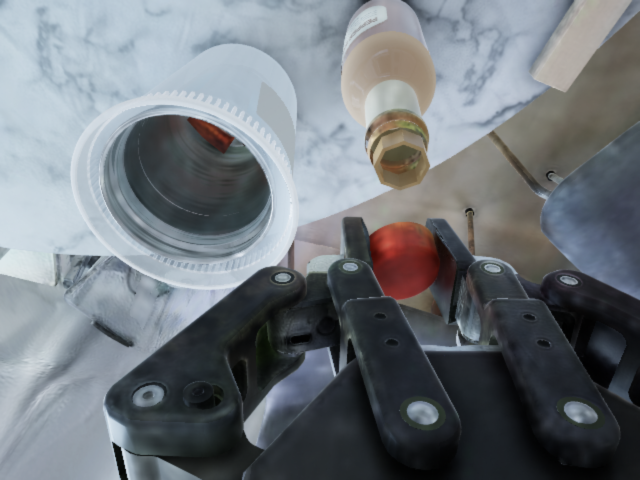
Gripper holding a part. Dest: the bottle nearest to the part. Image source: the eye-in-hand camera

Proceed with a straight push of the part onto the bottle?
No. Swing the part's rear end 5.9° to the left, pivoting on its leading end. Move the part 5.6 mm to the right and 14.2 mm nearer to the camera. Then push it straight on.
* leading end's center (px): (397, 249)
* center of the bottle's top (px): (402, 166)
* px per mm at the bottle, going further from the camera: 2.3
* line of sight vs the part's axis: 41.5°
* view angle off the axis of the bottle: 30.0°
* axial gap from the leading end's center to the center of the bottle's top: 31.2 mm
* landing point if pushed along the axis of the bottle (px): (391, 199)
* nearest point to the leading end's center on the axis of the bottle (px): (409, 214)
